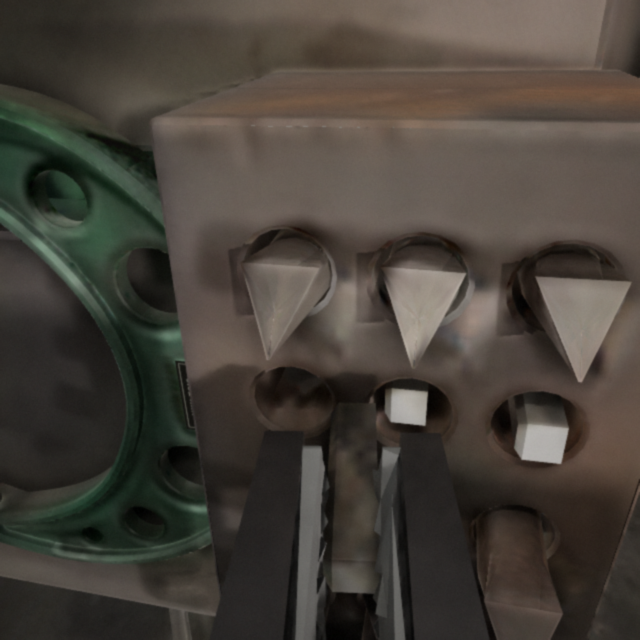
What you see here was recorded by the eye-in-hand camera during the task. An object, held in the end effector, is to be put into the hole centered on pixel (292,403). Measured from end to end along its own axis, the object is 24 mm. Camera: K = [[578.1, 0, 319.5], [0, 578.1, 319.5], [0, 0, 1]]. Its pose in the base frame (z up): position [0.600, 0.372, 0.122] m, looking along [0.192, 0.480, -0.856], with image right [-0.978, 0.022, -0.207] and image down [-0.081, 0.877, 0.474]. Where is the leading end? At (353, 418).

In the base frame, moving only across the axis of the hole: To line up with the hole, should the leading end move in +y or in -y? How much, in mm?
+y, 0.1 mm

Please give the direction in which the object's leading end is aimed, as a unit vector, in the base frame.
[0.15, -0.10, -0.98]

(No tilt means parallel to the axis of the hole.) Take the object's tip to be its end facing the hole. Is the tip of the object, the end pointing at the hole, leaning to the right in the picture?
No

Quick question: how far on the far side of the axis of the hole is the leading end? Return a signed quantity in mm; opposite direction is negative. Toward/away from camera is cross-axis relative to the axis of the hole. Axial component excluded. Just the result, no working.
-2.7

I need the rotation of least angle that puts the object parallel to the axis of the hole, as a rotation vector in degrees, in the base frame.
[6, 8, 0]

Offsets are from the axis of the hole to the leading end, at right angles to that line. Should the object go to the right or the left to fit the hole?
It should go to the left.

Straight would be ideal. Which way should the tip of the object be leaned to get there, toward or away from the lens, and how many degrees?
Away from the lens, 3°

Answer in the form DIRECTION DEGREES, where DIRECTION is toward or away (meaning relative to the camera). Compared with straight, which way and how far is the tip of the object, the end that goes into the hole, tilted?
toward 3
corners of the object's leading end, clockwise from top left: (331, 402), (375, 403), (374, 434), (332, 433)
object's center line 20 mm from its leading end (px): (351, 547)
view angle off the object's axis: 44°
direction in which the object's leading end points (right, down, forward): [0.06, -0.57, 0.82]
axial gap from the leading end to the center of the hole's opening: 2.1 mm
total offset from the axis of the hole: 9.3 mm
